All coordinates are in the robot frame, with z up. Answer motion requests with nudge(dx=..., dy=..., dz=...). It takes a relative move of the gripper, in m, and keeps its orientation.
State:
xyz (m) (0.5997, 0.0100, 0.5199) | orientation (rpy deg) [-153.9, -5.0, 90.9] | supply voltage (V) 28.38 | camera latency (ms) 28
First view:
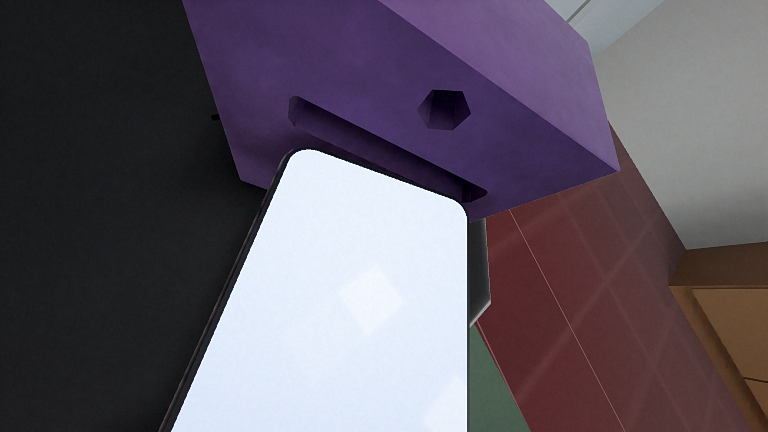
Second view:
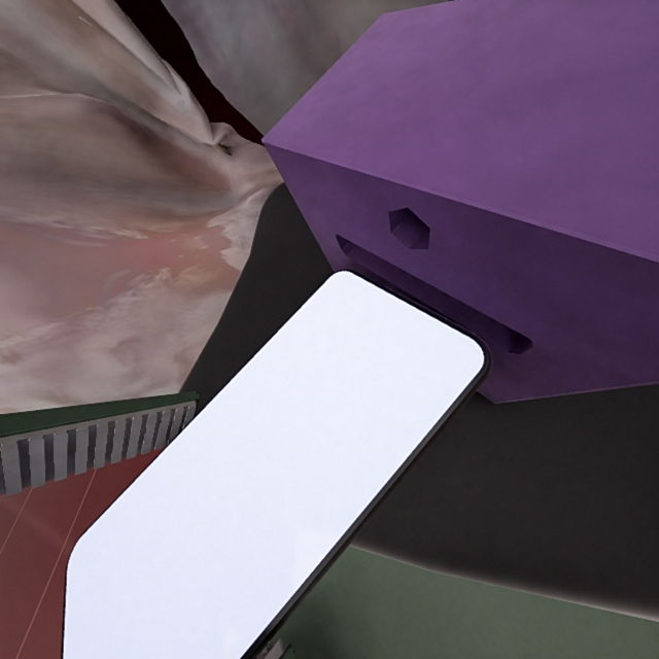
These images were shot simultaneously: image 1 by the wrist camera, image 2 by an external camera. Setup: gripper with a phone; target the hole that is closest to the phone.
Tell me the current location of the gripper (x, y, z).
(0.5997, 0.0100, 0.5199)
